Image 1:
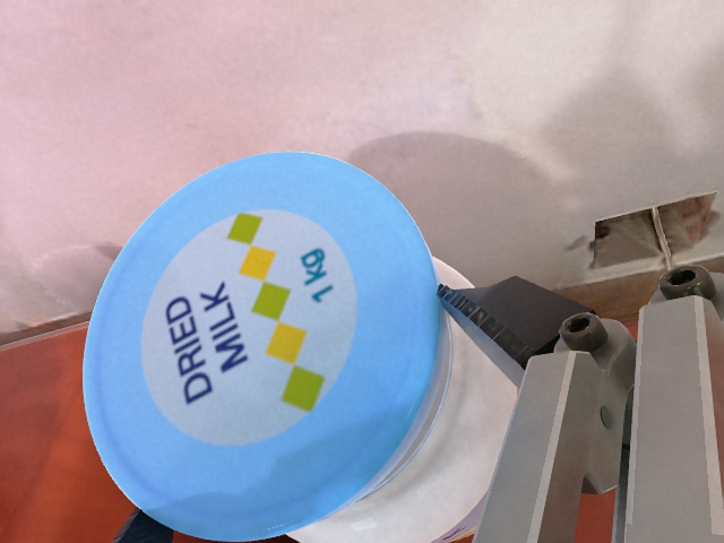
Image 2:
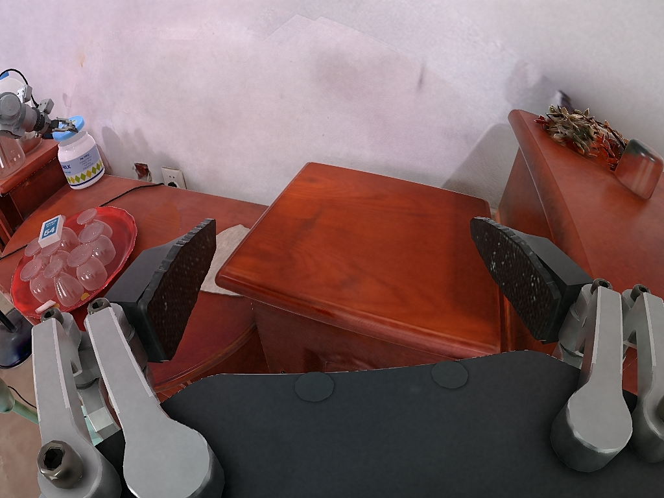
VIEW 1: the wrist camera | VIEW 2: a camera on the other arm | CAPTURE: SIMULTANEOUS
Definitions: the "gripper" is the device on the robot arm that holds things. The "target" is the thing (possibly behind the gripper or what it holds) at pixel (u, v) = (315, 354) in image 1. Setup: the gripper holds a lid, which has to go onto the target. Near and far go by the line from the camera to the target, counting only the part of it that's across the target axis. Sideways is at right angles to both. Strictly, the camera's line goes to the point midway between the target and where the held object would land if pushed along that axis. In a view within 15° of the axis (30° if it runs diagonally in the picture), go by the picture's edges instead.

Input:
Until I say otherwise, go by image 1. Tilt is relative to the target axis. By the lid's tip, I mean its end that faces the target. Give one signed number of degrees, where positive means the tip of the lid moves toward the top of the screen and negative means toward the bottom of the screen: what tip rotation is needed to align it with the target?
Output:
-3
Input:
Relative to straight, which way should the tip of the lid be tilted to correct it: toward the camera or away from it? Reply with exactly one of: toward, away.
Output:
toward
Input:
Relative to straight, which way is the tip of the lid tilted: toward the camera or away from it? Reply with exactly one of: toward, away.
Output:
away
